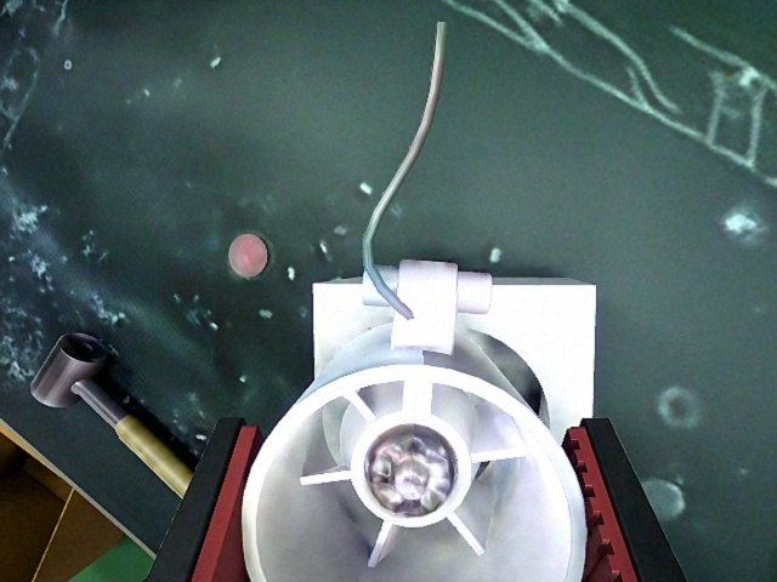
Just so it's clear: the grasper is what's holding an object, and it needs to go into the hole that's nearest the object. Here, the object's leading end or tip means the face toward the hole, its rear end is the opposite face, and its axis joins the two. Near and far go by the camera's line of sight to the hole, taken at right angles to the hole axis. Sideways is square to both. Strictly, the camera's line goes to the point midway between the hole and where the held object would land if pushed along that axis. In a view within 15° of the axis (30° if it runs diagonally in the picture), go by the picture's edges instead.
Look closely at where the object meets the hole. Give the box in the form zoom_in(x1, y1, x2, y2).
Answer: zoom_in(200, 162, 620, 582)
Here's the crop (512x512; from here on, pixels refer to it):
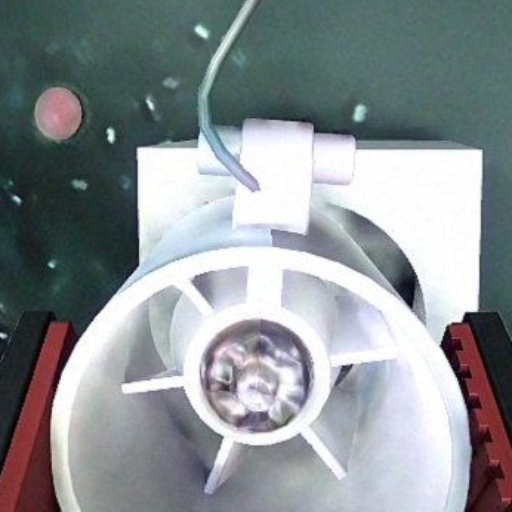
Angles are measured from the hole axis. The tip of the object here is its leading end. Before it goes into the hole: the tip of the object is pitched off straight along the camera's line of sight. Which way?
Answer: Away from the lens
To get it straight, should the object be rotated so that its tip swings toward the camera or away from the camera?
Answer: Toward the camera
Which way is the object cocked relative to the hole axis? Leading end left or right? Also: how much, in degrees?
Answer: left, 10°
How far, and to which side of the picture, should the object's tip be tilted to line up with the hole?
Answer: 10° to the right
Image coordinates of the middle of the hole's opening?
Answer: (306, 312)
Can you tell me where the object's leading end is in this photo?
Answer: (257, 311)
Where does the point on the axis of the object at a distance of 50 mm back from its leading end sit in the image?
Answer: (256, 434)
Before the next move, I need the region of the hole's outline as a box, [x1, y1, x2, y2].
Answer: [197, 200, 426, 423]
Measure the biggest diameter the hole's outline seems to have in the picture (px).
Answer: 235 px
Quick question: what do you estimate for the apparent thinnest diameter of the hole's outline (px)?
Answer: 216 px
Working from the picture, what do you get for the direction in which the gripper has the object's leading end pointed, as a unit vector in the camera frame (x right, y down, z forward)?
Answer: [0.05, -0.07, 1.00]
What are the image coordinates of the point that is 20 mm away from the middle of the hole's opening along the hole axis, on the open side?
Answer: (296, 344)
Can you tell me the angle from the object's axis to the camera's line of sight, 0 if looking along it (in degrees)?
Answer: 20°
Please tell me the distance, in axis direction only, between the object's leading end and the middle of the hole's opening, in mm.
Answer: 12.6 mm
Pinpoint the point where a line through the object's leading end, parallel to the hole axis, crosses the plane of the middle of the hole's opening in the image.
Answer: (266, 294)
